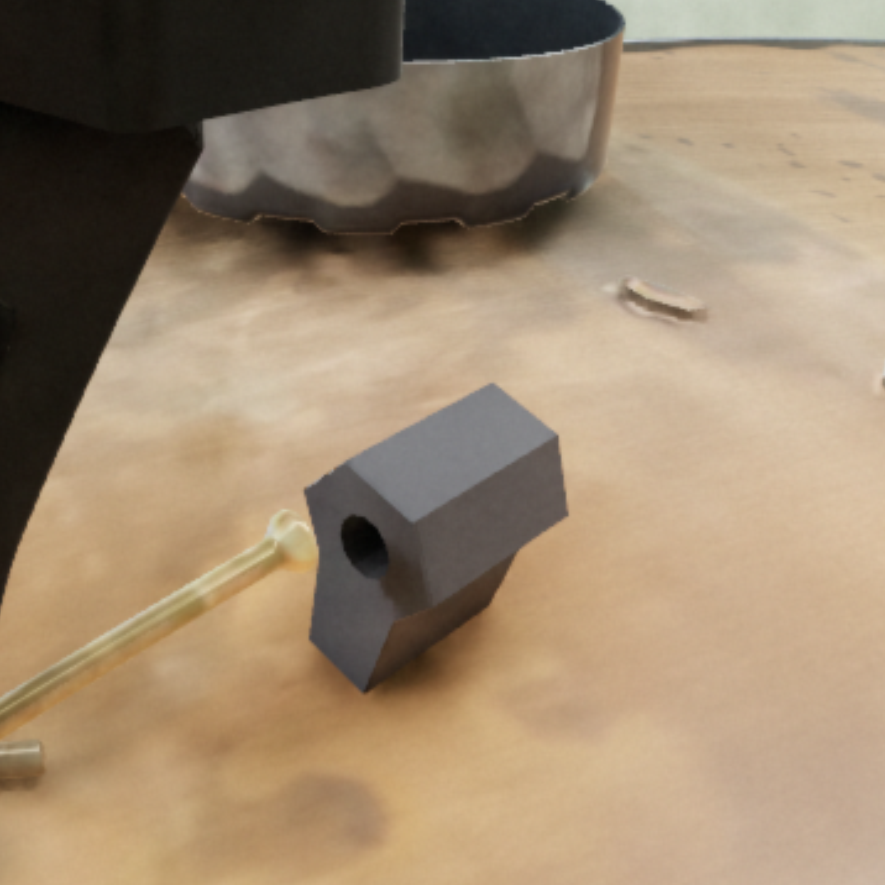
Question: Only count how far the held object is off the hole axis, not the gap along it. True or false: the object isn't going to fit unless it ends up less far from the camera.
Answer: False
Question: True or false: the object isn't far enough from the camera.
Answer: True
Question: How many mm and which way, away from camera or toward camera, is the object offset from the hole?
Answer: 3.4 mm toward the camera.
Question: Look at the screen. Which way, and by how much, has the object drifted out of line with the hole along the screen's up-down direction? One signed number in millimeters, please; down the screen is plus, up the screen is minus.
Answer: -5.2 mm
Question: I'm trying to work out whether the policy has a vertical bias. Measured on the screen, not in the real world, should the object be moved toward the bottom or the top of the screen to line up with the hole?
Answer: Bottom
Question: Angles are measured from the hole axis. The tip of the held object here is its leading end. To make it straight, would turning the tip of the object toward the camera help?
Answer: No
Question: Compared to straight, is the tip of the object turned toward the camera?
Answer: Yes
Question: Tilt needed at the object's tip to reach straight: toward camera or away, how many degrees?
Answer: Away, 3°
